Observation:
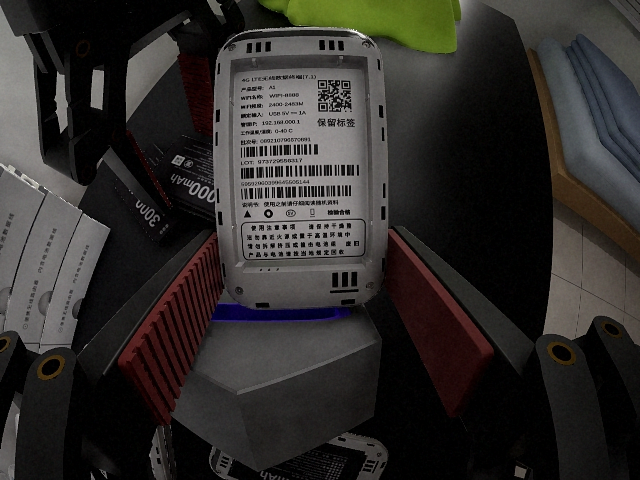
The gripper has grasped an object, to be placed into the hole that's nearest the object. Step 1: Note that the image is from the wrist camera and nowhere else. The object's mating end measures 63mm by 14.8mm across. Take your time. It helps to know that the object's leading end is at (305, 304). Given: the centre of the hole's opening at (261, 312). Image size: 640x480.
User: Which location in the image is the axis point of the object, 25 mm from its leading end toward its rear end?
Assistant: (303, 243)

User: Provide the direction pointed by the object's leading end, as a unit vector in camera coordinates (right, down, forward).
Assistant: [0.02, 0.98, 0.19]

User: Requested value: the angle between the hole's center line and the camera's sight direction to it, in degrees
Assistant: 65

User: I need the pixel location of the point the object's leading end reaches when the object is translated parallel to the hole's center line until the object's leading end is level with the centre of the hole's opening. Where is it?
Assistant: (305, 313)

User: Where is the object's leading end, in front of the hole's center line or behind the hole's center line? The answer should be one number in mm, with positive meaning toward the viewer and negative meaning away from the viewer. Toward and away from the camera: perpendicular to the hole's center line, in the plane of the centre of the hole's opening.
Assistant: 4.2

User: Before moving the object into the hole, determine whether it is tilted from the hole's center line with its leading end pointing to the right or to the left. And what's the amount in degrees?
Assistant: 1° right

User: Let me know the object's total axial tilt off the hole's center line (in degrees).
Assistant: 1
